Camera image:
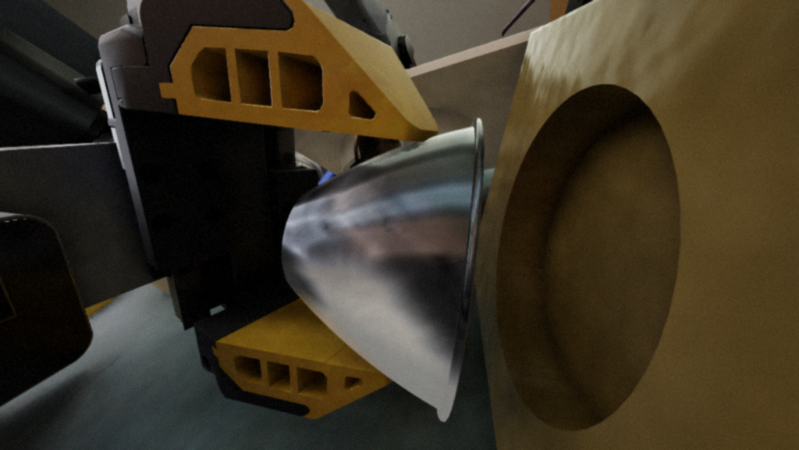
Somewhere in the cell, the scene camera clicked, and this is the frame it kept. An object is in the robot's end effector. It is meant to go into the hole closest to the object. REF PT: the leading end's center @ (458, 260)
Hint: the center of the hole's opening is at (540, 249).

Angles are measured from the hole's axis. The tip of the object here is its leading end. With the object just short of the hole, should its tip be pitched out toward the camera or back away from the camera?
Back away from the camera

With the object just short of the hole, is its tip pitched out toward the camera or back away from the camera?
Out toward the camera

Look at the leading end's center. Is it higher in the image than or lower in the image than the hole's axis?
lower

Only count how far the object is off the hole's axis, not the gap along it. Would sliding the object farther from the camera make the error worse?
Yes

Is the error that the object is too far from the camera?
Yes
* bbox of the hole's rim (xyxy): [496, 84, 680, 430]
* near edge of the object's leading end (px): (475, 274)
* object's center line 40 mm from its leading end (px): (327, 242)
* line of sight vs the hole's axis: 67°
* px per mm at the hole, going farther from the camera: 1.7
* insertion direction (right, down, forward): [0.98, 0.15, -0.09]
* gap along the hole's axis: 19.5 mm
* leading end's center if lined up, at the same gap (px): (464, 237)
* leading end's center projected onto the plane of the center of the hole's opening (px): (529, 271)
